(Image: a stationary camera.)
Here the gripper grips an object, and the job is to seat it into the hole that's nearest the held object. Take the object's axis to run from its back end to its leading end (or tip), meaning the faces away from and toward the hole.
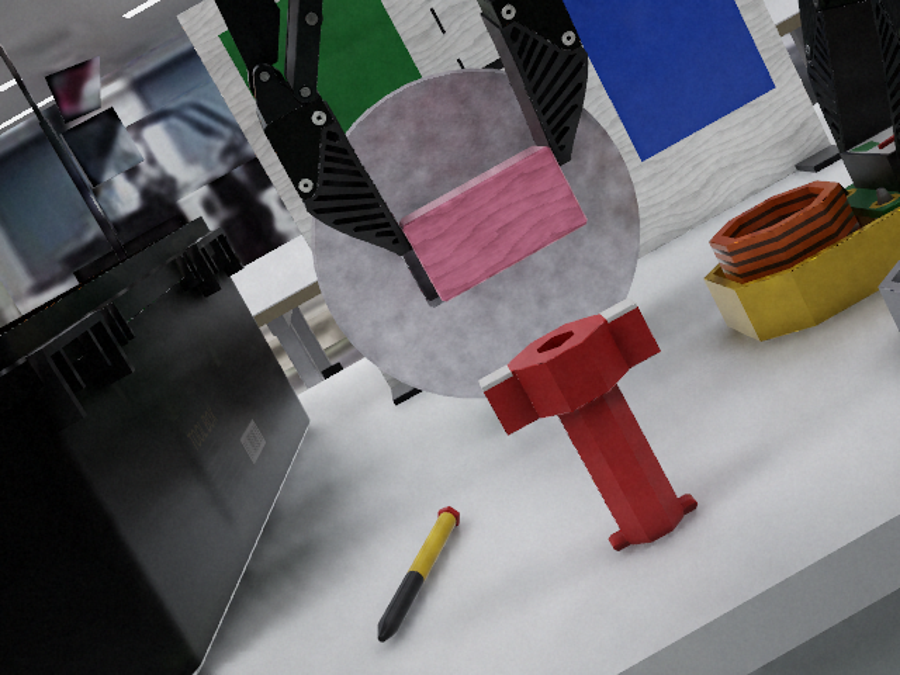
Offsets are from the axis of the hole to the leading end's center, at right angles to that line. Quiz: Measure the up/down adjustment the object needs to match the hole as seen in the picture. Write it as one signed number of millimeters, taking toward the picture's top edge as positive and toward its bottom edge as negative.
-10 mm
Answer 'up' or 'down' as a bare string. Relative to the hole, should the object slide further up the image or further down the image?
down
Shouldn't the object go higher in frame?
No
